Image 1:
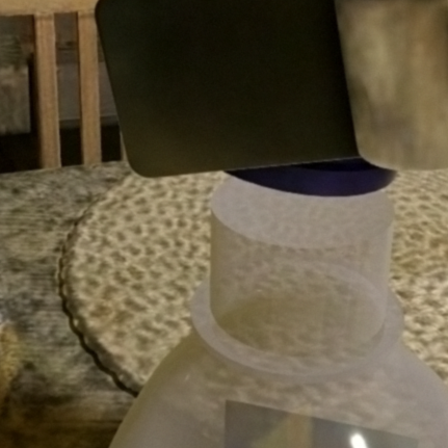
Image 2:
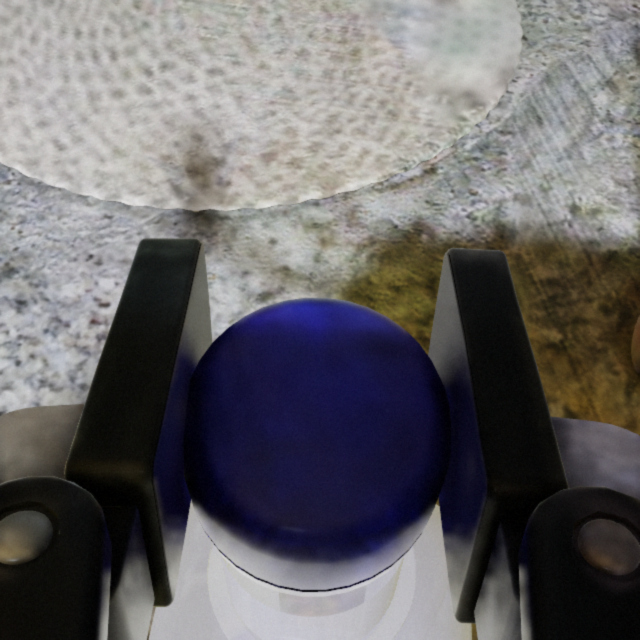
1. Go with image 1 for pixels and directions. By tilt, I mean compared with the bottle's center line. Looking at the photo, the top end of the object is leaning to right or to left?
right
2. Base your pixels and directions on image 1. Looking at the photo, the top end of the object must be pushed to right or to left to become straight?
left
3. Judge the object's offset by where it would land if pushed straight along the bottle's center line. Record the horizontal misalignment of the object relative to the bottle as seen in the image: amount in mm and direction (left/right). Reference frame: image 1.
2.5 mm left
